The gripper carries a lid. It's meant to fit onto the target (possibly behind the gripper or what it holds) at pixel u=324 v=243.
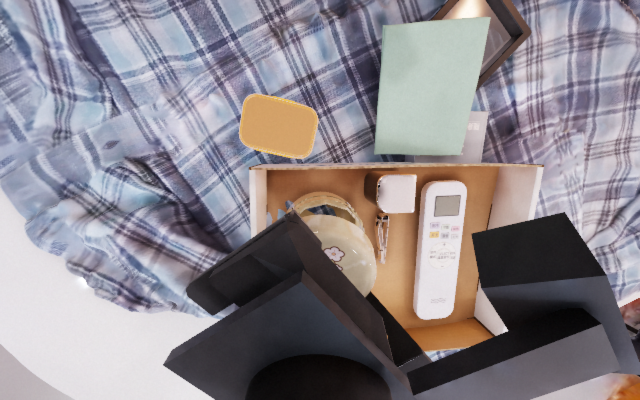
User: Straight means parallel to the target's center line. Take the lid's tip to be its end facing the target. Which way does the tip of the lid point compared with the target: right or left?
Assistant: Right
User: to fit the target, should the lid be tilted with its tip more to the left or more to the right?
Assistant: left
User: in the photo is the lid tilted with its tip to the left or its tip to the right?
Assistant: right
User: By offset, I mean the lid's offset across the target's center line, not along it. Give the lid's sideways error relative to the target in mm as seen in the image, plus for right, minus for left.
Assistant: -3.7 mm
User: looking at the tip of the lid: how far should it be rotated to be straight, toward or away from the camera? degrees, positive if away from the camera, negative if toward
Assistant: +12°
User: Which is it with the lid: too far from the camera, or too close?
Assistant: Too far from the camera, 2.6 mm.
